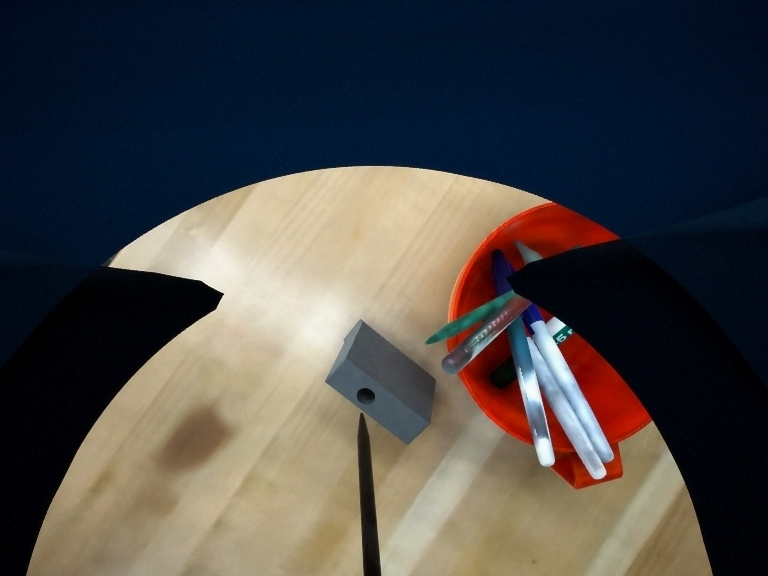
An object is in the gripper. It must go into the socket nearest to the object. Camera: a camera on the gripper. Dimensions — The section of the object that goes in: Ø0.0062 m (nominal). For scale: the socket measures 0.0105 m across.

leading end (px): (361, 413)
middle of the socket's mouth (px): (365, 396)
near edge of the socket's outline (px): (368, 388)
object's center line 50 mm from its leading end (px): (366, 479)
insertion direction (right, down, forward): [0.16, -0.35, 0.92]
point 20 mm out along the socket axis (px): (358, 416)
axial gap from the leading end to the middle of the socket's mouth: 21 mm
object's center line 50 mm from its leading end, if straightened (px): (339, 479)
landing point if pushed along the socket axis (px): (369, 392)
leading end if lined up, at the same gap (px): (358, 418)

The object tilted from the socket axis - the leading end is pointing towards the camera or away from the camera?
away

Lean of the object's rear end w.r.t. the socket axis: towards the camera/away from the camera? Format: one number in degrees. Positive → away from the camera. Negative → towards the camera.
-4.2

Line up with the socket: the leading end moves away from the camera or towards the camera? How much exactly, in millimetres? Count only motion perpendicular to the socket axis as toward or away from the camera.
away, 3 mm

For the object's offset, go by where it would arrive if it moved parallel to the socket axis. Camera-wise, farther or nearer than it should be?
Nearer

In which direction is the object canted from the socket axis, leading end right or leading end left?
left

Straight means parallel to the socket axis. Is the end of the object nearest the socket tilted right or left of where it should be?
left
